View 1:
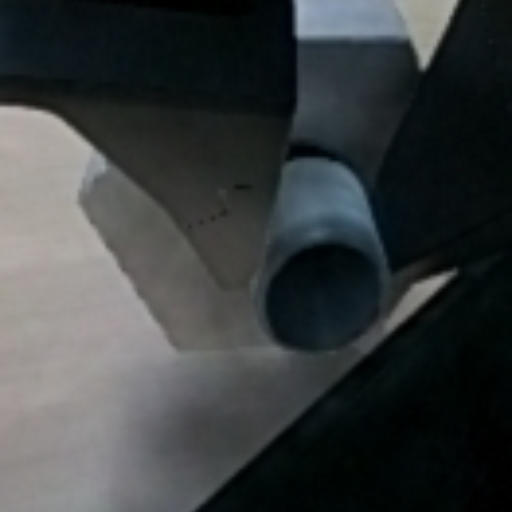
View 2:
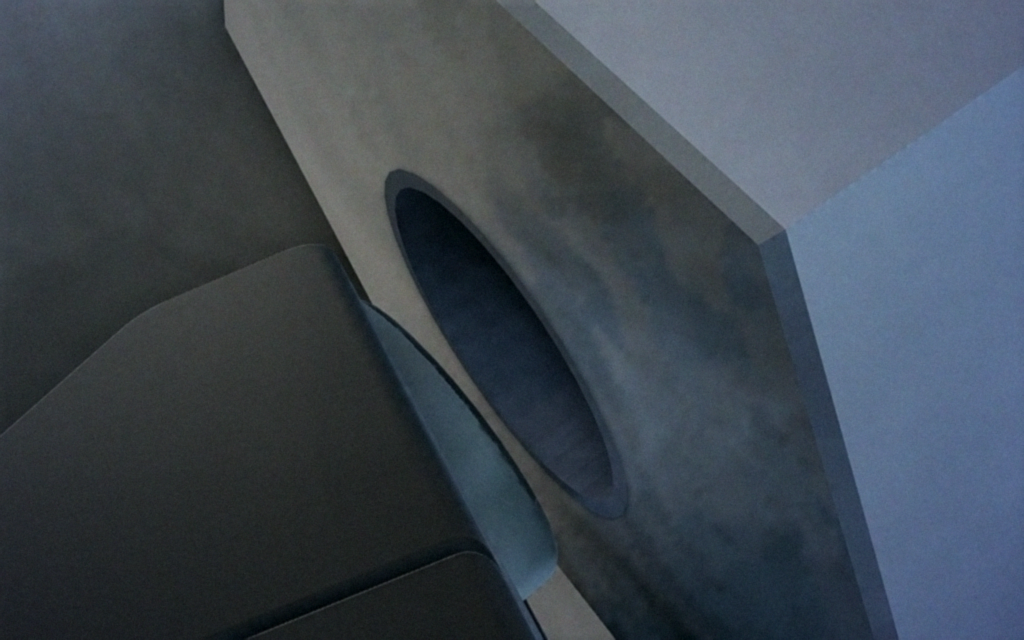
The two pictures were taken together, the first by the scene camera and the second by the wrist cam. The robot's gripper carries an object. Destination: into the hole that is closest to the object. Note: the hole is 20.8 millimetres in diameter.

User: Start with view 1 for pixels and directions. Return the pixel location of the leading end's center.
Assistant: [306, 209]
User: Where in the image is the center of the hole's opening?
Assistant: [291, 199]
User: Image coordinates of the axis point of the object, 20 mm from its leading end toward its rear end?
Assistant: [322, 290]
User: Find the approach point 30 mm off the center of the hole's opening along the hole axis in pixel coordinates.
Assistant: [303, 336]
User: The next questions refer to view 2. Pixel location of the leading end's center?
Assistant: [453, 431]
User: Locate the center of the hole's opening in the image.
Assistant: [498, 347]
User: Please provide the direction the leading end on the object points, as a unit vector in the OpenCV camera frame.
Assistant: [0.76, -0.58, 0.28]
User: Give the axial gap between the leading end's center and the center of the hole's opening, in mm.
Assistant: 4.8 mm
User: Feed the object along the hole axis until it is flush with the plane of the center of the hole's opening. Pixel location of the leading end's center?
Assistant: [522, 384]
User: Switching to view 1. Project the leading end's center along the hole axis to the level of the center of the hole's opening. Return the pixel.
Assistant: [304, 192]
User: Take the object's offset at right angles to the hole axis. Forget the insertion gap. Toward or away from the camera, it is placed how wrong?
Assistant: Too much toward the camera
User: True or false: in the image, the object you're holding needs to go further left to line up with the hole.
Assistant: True
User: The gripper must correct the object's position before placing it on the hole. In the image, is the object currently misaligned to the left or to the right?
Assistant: To the right
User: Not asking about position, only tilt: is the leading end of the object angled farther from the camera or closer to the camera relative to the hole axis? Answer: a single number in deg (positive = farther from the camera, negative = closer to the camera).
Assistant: 3
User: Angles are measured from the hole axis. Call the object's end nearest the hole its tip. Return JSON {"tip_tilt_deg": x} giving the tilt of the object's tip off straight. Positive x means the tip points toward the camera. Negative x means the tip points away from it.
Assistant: {"tip_tilt_deg": -3}
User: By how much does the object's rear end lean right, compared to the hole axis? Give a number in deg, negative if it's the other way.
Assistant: 3
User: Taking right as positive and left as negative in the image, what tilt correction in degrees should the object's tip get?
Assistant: 3°
